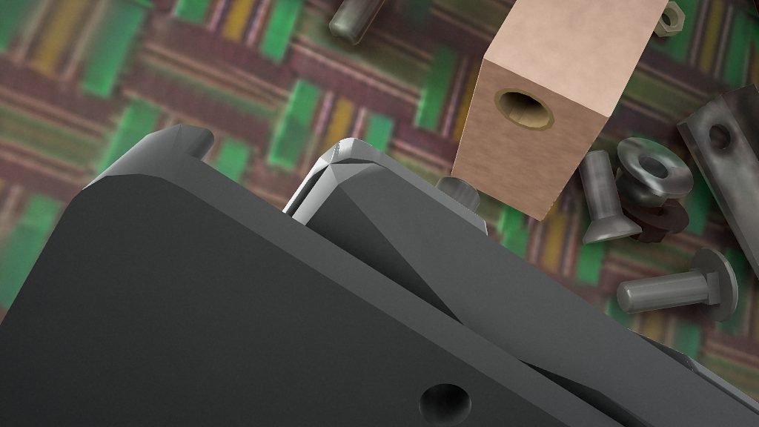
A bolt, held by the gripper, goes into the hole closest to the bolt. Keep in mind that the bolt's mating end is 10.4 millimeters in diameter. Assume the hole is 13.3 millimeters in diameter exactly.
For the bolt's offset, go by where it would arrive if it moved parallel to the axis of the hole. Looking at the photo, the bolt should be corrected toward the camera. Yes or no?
No

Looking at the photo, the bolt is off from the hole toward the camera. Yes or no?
Yes
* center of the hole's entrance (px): (523, 110)
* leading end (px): (461, 187)
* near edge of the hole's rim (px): (531, 97)
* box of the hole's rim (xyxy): [498, 92, 549, 127]
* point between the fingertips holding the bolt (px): (413, 255)
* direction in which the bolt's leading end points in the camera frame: [0.49, -0.81, 0.32]

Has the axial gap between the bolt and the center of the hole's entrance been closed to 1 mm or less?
no
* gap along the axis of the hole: 2.91 cm
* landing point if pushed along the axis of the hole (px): (517, 87)
